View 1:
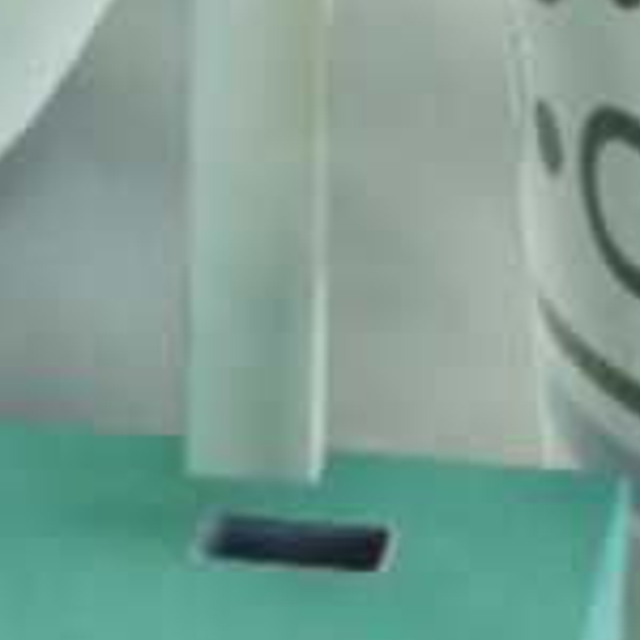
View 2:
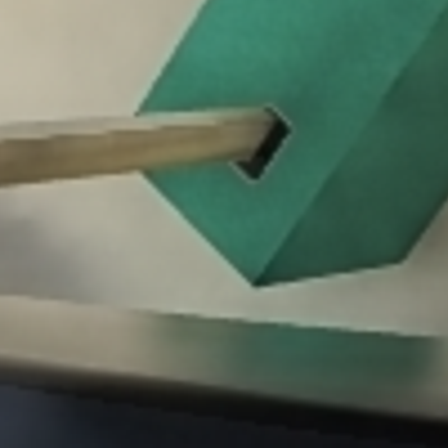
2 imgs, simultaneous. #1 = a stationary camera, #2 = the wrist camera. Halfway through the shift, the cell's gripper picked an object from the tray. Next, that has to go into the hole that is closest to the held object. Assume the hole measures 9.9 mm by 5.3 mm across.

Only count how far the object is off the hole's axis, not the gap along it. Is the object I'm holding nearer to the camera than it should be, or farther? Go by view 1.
It's farther than it should be.
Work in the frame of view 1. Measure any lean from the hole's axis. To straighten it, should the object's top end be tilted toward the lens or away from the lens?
Toward the lens, 4 degrees.
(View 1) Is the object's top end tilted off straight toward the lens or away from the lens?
Away from the lens, 4 degrees.
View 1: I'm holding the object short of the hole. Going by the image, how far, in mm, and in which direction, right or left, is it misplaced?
2.4 mm, left
